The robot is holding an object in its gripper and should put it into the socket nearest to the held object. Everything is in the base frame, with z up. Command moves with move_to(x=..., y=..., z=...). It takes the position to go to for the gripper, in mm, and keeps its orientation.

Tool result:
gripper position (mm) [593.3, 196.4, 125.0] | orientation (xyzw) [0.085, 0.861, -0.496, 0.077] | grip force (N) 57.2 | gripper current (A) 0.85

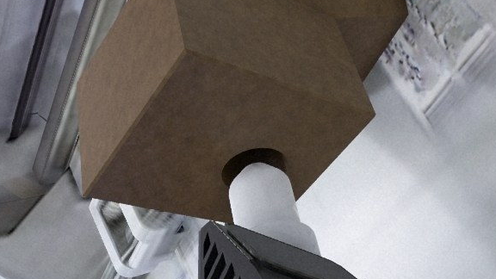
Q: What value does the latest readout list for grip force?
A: 57.2 N
